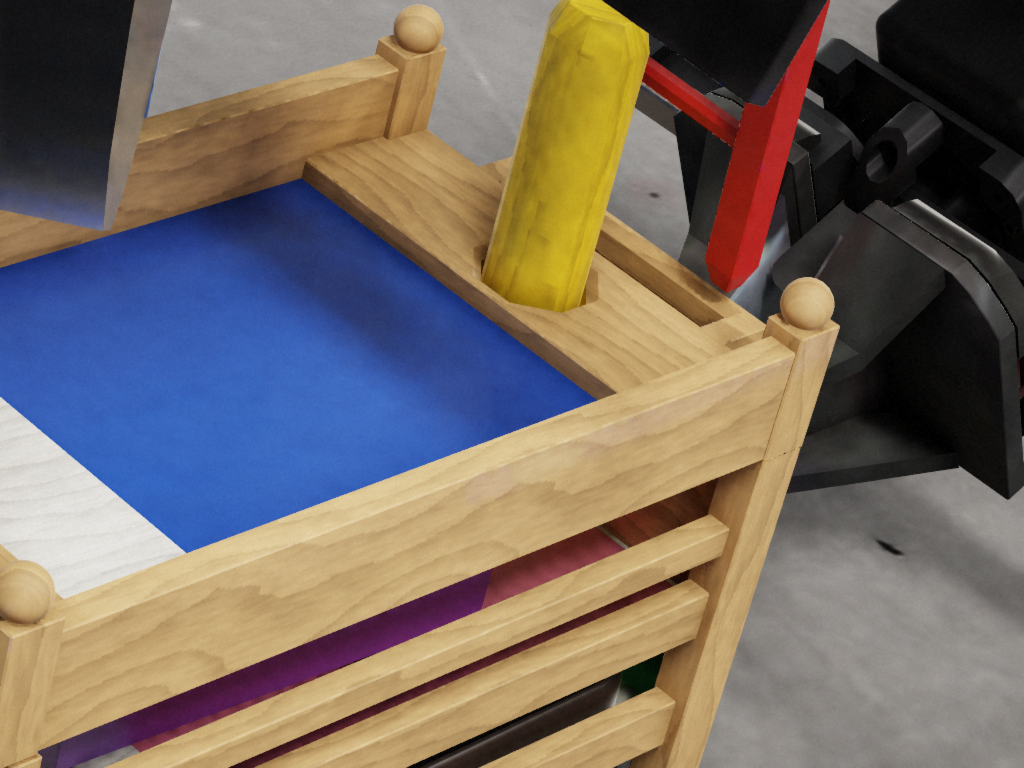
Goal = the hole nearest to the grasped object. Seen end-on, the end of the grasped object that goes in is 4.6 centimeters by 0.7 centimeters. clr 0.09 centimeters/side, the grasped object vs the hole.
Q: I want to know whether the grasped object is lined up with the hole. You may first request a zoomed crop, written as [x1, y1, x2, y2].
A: [400, 0, 880, 480]
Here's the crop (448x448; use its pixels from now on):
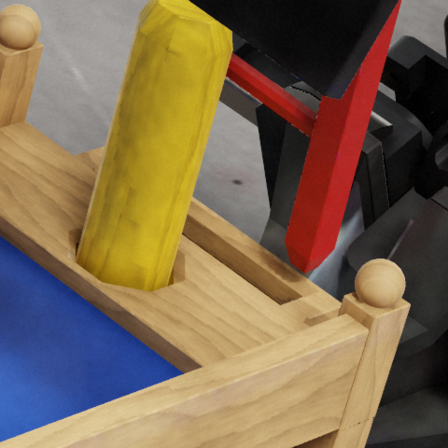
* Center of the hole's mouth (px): (203, 229)
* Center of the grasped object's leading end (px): (230, 210)
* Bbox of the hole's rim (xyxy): [105, 160, 305, 299]
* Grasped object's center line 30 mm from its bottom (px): (261, 82)
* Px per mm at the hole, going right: 5.3
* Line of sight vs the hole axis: 60 deg
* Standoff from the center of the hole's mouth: 3.7 mm
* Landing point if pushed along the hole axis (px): (225, 226)
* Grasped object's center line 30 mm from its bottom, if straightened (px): (268, 74)
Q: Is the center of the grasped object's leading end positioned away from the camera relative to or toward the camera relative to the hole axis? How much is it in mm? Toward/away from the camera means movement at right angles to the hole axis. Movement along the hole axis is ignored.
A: Away, 3.4 mm
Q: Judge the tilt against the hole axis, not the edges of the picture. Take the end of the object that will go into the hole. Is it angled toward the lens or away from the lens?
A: Away from the lens
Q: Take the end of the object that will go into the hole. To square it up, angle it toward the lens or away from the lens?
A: Toward the lens
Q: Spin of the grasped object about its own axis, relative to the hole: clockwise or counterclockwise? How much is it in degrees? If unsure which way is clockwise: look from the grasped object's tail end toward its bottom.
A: Counterclockwise, 1 deg
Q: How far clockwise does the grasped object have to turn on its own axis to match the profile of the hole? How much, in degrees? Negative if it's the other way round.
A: +1
